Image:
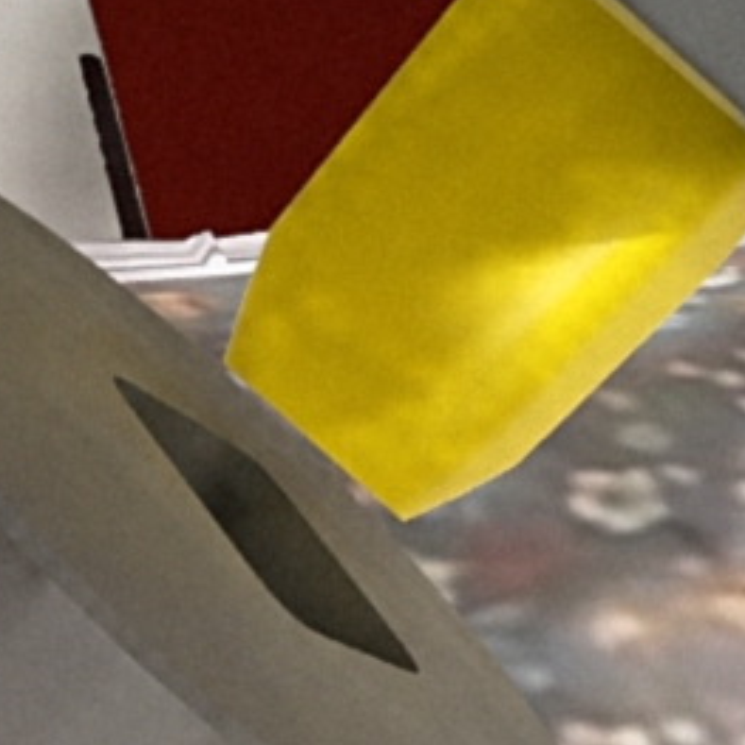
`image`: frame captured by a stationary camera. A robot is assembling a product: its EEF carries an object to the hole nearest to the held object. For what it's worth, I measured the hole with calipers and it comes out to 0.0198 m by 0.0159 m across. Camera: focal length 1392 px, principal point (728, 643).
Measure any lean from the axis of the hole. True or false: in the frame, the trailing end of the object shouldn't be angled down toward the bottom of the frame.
False
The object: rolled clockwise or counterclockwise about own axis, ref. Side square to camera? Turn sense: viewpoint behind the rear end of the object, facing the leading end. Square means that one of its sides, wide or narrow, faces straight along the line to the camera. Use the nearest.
clockwise
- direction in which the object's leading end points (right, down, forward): [-0.66, 0.75, -0.09]
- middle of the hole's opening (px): (273, 530)
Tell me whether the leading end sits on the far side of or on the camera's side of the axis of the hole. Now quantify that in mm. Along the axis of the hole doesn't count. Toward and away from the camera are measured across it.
far side, 0.9 mm
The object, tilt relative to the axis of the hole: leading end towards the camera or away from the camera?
towards
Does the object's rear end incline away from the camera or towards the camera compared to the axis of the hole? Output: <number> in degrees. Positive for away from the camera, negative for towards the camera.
9
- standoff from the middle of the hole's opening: 5.0 mm
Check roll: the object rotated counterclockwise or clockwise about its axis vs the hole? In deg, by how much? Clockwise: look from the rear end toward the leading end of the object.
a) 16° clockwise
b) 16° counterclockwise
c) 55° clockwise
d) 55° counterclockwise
b
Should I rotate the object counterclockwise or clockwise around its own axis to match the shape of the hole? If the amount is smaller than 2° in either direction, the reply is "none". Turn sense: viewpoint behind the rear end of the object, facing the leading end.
clockwise
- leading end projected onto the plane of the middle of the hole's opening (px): (250, 503)
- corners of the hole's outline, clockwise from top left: (96, 361), (260, 460), (432, 682), (291, 622)
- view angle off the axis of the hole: 78°
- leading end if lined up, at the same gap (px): (338, 471)
